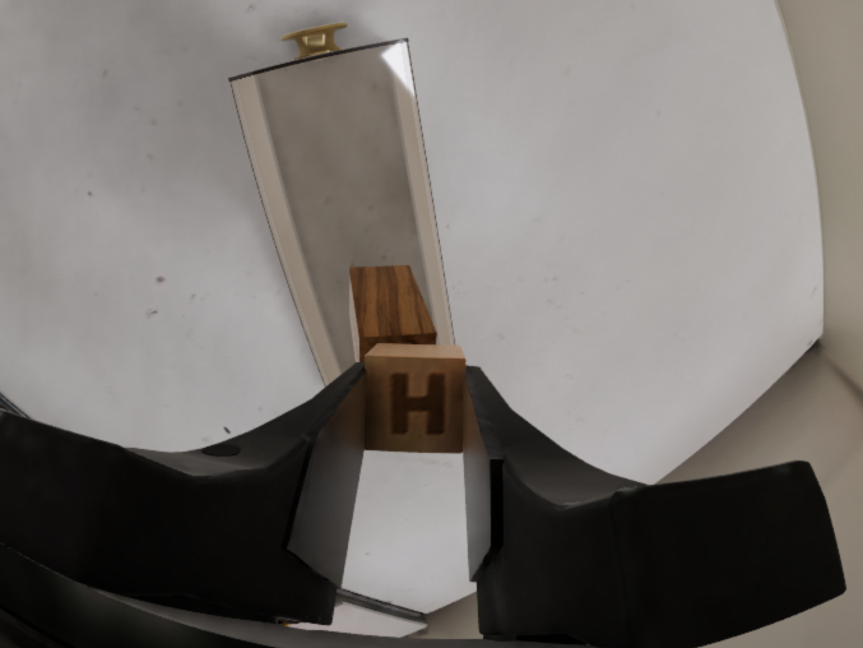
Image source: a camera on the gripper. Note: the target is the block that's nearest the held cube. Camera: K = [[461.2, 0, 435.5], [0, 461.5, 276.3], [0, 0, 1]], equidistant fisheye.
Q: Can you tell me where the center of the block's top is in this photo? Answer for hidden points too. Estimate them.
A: (397, 366)
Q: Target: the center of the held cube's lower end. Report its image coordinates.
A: (418, 385)
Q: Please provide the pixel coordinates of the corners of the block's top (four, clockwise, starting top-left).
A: (358, 337), (437, 332), (432, 392), (360, 397)
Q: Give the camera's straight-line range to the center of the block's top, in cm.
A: 17.7 cm
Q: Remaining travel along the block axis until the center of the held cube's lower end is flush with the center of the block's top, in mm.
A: 15.0 mm
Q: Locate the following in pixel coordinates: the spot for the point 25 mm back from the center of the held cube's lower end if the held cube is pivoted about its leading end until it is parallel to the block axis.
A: (433, 435)
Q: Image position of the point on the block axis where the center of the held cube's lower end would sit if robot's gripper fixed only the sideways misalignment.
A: (404, 392)
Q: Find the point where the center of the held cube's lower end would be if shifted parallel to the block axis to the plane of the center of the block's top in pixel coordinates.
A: (410, 359)
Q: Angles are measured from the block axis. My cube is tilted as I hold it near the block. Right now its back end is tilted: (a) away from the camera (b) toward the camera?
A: b
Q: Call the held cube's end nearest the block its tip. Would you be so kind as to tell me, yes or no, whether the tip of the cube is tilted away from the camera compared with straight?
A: Yes
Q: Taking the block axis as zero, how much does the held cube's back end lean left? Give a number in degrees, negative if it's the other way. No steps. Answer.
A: 7
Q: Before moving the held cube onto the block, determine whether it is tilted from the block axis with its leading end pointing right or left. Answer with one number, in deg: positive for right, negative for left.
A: 7
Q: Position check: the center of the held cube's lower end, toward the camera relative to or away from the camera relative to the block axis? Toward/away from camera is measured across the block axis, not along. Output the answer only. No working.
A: toward
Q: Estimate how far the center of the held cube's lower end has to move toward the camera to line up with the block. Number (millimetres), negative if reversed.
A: -1.5
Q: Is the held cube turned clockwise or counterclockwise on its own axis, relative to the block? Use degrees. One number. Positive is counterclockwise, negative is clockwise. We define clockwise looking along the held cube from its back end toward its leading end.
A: 0
